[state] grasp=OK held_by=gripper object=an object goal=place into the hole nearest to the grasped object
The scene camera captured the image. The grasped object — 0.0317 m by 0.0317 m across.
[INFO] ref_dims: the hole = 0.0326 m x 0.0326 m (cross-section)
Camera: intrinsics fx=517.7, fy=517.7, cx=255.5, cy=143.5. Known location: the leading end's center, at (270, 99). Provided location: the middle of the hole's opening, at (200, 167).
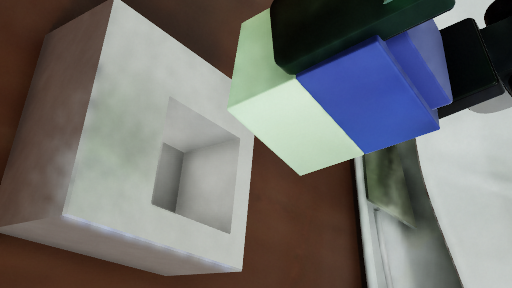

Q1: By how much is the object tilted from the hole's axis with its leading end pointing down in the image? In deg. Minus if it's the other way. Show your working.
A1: Leading end at (270, 99)
30 mm back along its center line: (370, 55)
If it were straight, that would be at (371, 69)
The difference has a component of 14.2 px up in the image
At about 4.17 px/mm, that's 14.2 / 4.17 = 3.4 mm
Its tail end leans asin(3.4 / 30) = 7° that way, so its leading end points down in the image
Final answer: 7
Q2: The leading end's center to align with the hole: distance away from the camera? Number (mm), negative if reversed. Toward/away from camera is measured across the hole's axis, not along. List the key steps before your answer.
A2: Leading end at (270, 99), hole at (200, 167)
Gap along the axis ≈ 27.2 mm
Pushed straight in, it lands at (198, 121)
Its miss has a component of 9.0 px away from the camera
Scale that way ≈ 2.22 px/mm
Offset = 9.0 / 2.22 = 4.1 mm
Final answer: -4.1
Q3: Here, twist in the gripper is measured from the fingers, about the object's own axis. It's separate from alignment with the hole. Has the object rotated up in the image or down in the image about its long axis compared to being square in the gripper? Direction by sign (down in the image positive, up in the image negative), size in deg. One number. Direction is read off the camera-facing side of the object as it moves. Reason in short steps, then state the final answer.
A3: Across its leading end, its midline runs from (233, 63) to (302, 131)
Square in the fingers, that would run from (233, 71) to (302, 123)
So it's rolled about 10° up in the image
Final answer: -10
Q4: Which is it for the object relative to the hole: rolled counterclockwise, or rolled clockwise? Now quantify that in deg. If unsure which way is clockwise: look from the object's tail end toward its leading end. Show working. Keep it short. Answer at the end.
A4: Across its leading end, its midline runs from (233, 63) to (302, 131)
Matched to the hole, that would run from (233, 72) to (302, 122)
So it's rolled about 11° clockwise
Final answer: clockwise, 11 degrees
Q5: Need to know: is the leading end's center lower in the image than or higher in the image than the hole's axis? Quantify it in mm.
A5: higher, 13.6 mm
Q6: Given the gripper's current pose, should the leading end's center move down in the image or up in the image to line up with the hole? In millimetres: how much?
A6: down, 13.6 mm
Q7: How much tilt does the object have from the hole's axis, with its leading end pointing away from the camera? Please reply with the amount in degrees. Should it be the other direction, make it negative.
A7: -4
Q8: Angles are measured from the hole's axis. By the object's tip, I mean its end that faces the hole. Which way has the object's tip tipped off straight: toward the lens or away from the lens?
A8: Toward the lens, by 4°.
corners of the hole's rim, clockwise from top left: (169, 95), (240, 138), (230, 234), (150, 204)
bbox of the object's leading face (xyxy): [225, 22, 304, 176]
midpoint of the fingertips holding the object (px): (318, 76)
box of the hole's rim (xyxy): [150, 95, 240, 234]
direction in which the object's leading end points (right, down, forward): [-0.79, 0.31, 0.53]
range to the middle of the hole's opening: 15.5 cm
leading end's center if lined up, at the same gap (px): (275, 150)
